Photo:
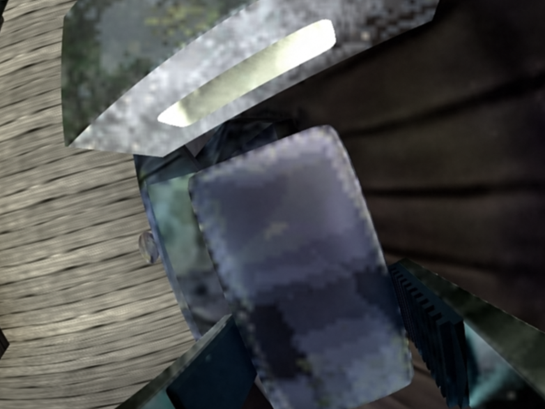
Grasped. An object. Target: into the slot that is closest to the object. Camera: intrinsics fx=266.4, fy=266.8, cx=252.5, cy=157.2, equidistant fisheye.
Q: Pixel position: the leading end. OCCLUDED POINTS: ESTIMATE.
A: (259, 151)
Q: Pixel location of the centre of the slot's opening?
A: (244, 78)
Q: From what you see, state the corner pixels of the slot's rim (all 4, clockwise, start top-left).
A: (151, 119), (330, 14), (337, 45), (185, 128)
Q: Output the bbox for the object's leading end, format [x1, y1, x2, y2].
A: [185, 119, 330, 179]
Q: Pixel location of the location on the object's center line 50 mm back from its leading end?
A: (311, 295)
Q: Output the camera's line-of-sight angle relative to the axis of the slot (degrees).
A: 61°
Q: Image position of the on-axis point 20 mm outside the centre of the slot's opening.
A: (270, 141)
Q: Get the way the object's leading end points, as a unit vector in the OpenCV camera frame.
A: [-0.33, -0.92, 0.22]
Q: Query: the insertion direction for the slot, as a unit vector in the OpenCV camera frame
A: [-0.35, -0.91, 0.21]
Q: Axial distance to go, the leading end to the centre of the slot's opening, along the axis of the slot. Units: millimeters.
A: 17 mm
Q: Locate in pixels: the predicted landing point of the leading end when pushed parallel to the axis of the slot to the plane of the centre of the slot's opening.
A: (241, 106)
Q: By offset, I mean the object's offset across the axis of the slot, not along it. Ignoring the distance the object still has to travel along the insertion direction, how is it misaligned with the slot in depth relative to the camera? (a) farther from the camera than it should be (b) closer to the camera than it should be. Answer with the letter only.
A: a
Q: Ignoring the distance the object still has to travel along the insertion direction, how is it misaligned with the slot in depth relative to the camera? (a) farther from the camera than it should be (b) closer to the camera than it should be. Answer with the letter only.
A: a
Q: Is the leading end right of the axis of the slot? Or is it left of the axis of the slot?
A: left
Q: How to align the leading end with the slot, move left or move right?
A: right
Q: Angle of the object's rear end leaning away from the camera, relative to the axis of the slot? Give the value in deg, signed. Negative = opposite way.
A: 0
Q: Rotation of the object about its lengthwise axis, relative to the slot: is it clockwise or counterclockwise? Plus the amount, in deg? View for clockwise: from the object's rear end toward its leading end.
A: clockwise, 15°
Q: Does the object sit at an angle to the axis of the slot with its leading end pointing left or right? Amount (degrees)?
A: right, 1°
